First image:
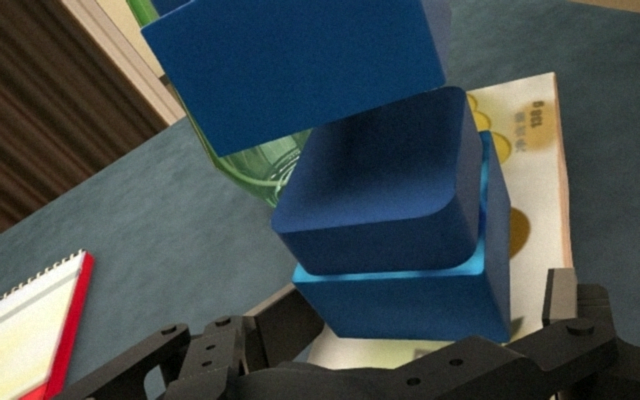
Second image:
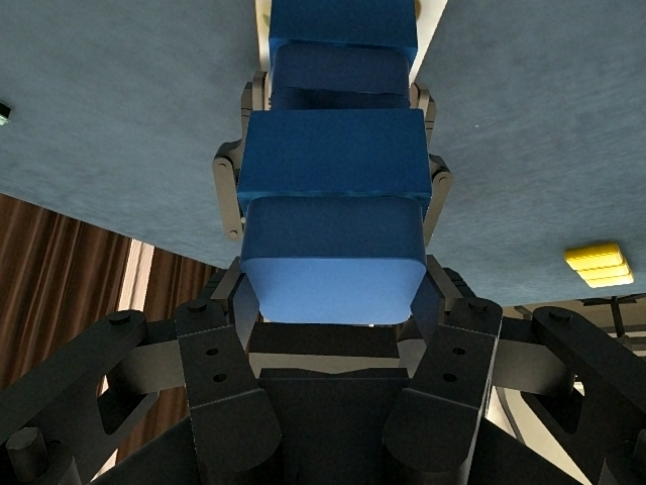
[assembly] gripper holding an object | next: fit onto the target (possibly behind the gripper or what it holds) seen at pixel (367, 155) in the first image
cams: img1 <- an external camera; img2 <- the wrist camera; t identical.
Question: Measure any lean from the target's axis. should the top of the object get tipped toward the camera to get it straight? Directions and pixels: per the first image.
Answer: yes
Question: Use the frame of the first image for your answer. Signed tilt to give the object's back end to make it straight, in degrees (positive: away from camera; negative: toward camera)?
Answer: -9°
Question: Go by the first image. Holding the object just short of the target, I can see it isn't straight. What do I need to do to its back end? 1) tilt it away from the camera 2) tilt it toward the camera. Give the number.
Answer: 2
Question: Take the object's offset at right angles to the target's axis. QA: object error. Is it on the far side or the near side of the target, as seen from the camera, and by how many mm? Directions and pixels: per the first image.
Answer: Far side, 8 mm
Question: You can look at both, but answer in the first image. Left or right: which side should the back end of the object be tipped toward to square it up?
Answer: Left
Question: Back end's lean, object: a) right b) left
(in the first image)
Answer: a
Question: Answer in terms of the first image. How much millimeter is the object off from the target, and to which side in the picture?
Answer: 4 mm to the right
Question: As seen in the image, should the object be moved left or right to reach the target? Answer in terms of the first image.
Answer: Left
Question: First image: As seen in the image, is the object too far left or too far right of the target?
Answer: Too far right
